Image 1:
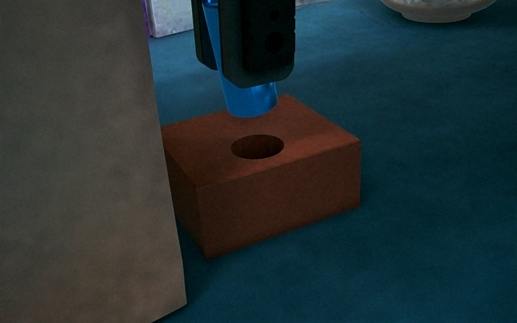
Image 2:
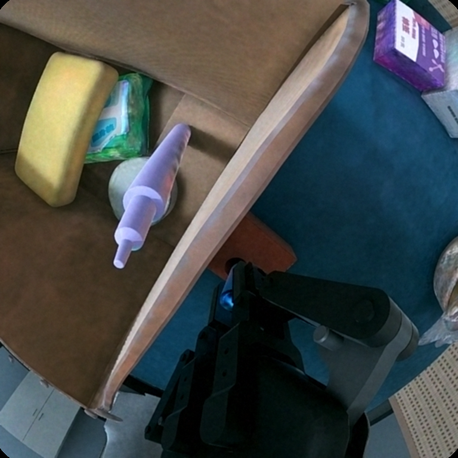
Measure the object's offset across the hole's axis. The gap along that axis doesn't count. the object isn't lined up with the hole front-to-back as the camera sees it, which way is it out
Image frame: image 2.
forward, toward the camera
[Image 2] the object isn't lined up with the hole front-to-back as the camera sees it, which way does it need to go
back, away from the camera
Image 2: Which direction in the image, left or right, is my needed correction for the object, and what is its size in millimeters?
Left, 4.9 mm
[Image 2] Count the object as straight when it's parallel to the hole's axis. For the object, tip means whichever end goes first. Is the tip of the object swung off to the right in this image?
Yes.
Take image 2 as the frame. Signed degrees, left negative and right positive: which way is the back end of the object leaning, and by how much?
-7°
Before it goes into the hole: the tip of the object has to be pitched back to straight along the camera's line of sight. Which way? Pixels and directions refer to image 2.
Toward the lens
